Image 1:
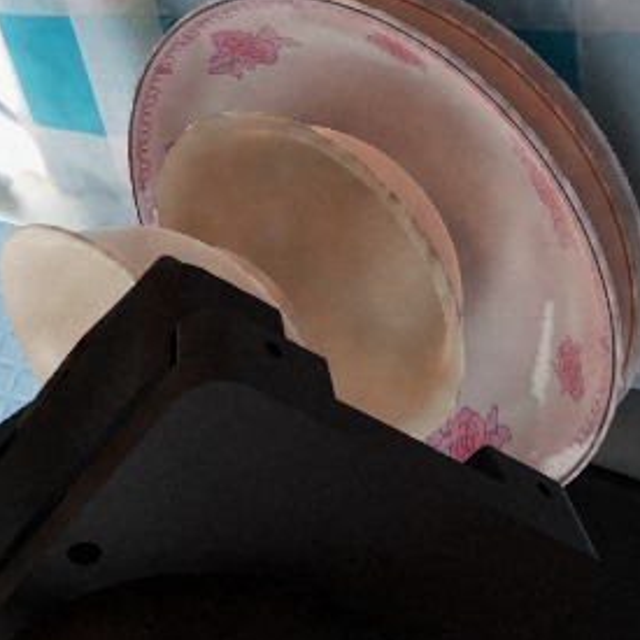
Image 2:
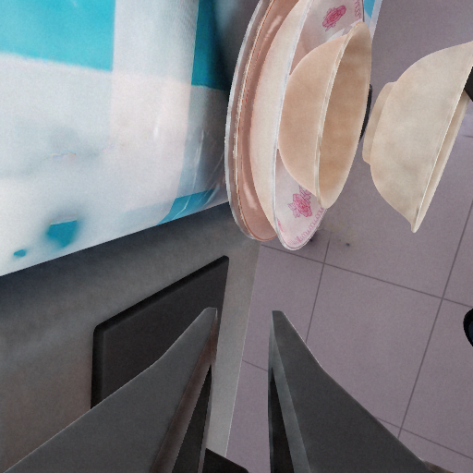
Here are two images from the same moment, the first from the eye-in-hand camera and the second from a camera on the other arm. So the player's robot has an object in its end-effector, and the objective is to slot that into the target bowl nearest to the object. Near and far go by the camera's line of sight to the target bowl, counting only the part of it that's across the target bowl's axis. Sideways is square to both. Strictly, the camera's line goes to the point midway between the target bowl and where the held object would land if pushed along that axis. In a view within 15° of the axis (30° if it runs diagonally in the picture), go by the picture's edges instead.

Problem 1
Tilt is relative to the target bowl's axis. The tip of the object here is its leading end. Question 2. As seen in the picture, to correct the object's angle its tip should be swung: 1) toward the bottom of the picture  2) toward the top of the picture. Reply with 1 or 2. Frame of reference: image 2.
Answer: 1

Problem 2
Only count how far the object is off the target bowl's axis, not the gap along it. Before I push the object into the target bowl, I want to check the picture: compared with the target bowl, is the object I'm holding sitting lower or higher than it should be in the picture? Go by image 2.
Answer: higher

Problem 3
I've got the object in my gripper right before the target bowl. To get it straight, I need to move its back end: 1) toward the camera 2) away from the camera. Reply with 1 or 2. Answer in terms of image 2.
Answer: 2

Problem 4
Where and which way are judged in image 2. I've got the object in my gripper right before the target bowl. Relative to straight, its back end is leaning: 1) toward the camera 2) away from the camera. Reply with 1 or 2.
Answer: 1

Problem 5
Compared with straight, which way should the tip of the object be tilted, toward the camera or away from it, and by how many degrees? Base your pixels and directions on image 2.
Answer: Toward the camera, 3.2°
